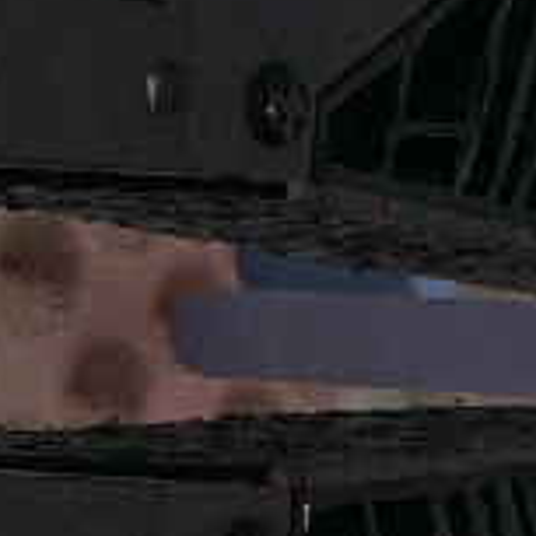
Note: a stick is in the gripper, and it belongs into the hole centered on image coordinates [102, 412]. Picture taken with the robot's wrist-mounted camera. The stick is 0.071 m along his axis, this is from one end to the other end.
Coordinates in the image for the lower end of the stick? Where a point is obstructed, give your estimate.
(214, 332)

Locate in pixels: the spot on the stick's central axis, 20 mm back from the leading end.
(345, 339)

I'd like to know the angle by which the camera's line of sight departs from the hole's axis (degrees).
48

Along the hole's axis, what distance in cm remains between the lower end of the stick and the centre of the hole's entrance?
0.26 cm

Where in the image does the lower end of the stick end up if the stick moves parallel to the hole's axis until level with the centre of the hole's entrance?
(189, 331)

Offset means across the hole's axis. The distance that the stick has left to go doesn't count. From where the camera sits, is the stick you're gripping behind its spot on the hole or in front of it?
Behind

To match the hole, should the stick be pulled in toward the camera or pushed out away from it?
Pulled in

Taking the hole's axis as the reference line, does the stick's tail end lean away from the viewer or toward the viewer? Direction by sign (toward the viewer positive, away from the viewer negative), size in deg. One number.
20
